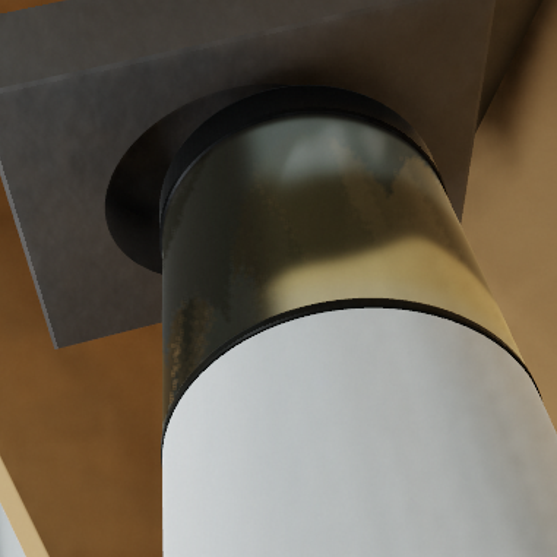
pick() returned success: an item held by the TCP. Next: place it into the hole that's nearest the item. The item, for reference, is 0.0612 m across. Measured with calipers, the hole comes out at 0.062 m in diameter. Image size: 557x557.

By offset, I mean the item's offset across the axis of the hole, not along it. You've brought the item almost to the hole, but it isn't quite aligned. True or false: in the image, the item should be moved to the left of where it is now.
True
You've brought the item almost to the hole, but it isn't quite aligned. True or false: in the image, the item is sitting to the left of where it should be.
False
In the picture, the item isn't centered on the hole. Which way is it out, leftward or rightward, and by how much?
Rightward, 11.0 mm
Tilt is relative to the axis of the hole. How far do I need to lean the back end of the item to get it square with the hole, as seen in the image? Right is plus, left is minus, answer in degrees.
7.4°
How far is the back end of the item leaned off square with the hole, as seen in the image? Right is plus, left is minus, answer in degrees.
-7.4°
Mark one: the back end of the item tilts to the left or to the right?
left
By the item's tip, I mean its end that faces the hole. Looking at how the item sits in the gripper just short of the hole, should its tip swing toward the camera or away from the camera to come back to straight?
Its tip should swing 16.0° toward the camera.
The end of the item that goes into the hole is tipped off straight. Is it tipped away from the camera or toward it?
away
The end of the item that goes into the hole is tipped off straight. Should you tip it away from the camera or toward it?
toward
